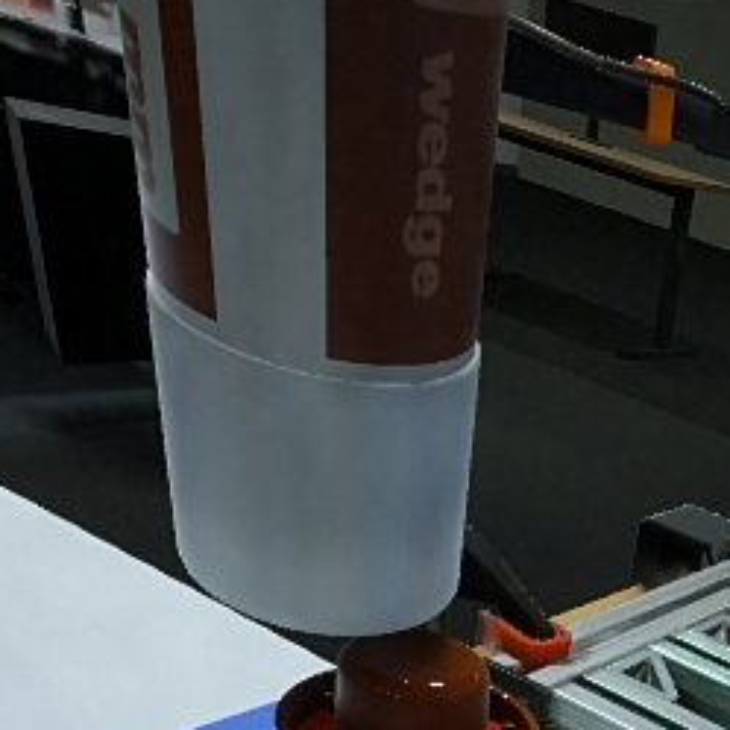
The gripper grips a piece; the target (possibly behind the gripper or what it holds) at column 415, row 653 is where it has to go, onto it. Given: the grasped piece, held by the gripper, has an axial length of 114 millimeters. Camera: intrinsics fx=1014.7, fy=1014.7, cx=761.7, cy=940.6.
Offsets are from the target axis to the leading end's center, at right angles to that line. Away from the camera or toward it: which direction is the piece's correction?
Toward the camera.
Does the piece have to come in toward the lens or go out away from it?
in
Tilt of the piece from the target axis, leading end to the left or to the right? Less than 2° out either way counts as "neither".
neither
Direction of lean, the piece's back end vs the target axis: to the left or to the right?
Right
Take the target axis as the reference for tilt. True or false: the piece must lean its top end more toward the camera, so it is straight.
False
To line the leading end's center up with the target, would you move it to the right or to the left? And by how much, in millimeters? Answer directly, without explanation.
Right, 6.0 mm
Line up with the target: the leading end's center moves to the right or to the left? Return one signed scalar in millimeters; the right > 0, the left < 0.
6.0
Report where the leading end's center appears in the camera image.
(324, 560)
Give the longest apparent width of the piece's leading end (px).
282 px
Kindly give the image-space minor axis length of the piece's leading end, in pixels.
141 px
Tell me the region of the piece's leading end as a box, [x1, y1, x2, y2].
[177, 491, 458, 638]
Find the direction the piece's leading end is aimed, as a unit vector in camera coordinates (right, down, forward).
[-0.30, 0.63, 0.71]
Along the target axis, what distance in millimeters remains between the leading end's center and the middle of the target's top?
4.0 mm
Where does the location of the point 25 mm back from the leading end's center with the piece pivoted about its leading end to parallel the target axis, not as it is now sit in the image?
(310, 117)
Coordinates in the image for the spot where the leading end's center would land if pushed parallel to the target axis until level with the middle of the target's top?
(326, 614)
